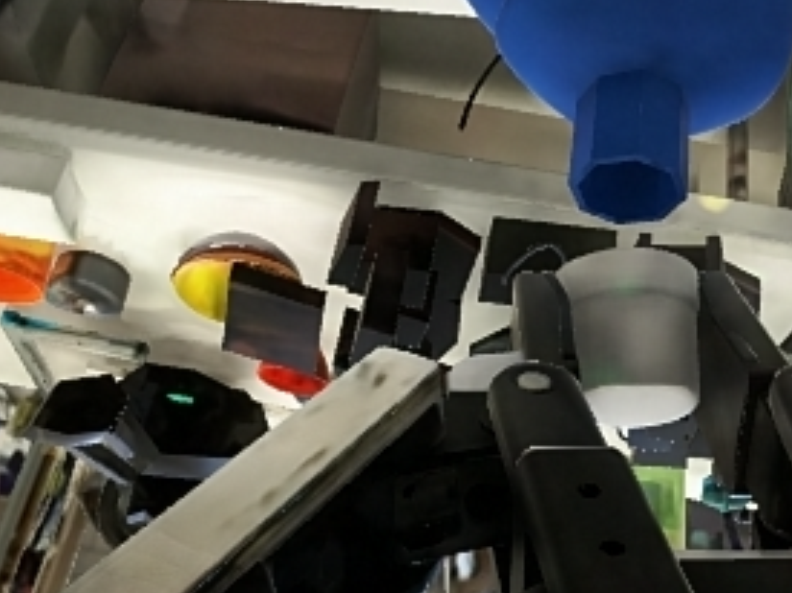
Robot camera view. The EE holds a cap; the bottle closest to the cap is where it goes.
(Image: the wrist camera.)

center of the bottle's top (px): (627, 191)
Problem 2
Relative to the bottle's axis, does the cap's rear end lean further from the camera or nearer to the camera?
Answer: further
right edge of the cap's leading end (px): (697, 279)
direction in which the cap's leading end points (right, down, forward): [0.02, -0.89, 0.46]
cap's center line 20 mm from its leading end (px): (631, 390)
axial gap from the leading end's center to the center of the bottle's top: 12.1 mm
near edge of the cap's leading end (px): (625, 246)
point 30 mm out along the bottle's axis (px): (617, 346)
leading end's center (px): (622, 282)
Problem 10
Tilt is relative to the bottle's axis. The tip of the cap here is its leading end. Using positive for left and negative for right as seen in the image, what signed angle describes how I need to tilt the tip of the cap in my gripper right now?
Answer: -7°
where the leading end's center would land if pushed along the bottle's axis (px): (626, 225)
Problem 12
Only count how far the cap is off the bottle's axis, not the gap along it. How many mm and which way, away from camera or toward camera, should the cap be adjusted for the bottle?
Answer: 10.2 mm toward the camera.
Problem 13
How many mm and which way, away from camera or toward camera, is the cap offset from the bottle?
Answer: 10.2 mm away from the camera.
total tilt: 8 degrees
